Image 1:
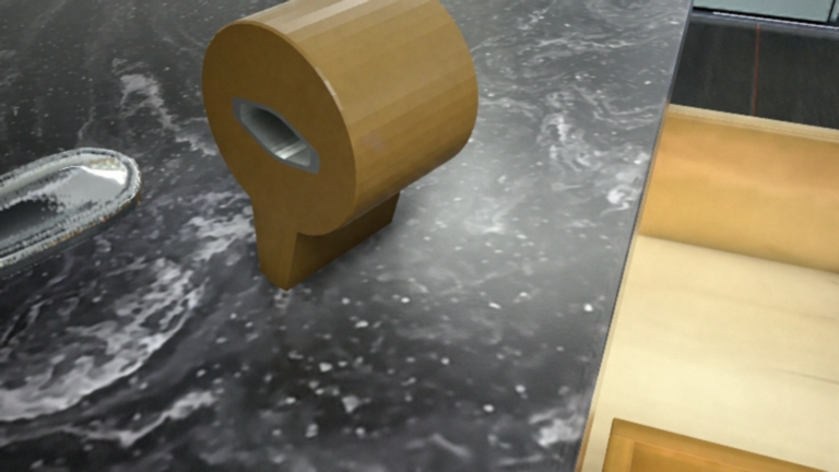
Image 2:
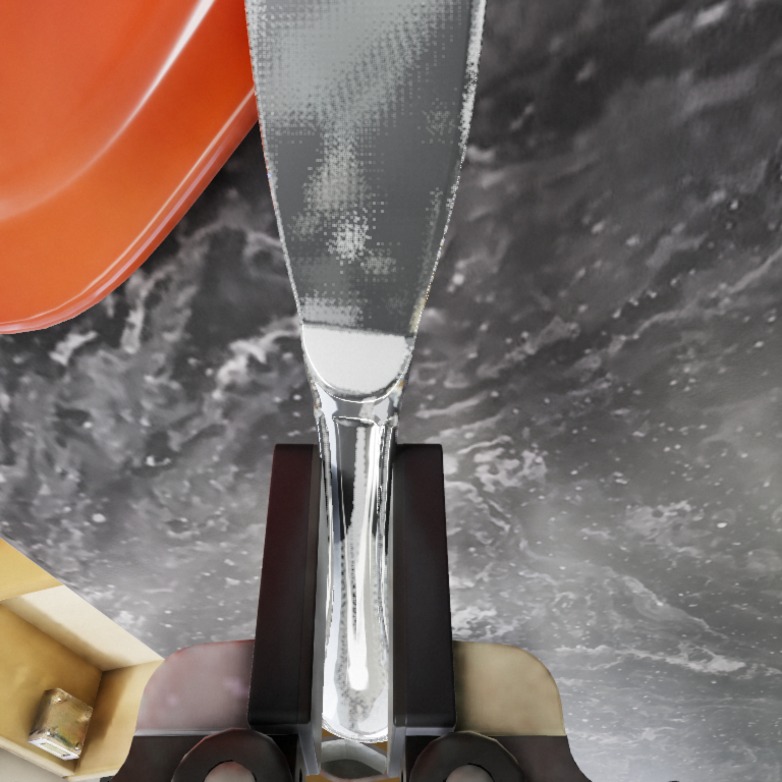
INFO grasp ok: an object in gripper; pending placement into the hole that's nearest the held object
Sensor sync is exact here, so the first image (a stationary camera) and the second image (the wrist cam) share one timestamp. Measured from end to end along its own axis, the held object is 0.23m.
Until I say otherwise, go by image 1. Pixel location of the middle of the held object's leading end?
[135, 165]
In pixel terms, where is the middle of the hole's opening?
[274, 134]
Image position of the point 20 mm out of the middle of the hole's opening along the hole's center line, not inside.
[194, 174]
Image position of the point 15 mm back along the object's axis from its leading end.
[58, 199]
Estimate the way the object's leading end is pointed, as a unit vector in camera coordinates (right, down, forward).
[0.67, -0.44, 0.60]
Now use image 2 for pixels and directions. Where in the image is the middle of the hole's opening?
[346, 759]
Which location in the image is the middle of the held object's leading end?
[358, 734]
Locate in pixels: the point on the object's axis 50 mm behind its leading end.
[355, 626]
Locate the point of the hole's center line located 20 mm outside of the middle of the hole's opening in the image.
[342, 729]
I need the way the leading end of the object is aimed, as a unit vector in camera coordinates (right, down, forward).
[-0.02, 0.71, 0.70]
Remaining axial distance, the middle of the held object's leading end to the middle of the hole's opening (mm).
29.2 mm
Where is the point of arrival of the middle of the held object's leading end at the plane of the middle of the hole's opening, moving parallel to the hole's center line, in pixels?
[362, 777]
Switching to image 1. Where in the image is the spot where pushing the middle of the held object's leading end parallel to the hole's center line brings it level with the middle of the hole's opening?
[258, 108]
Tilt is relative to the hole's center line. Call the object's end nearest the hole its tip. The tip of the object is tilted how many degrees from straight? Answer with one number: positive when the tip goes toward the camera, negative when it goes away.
+2°
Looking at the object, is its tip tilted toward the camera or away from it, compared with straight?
toward
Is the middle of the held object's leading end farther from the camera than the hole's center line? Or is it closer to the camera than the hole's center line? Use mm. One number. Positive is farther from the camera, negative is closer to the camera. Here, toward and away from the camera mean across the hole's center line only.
1.0
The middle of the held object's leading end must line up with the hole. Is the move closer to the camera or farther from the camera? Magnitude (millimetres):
Closer, 1.0 mm
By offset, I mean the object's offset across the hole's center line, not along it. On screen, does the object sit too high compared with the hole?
Yes
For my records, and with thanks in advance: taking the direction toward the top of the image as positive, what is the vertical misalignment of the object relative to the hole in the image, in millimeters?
+6.1 mm
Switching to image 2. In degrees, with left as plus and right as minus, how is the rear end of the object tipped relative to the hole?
-2°
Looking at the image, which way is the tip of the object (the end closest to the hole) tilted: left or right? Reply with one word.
left
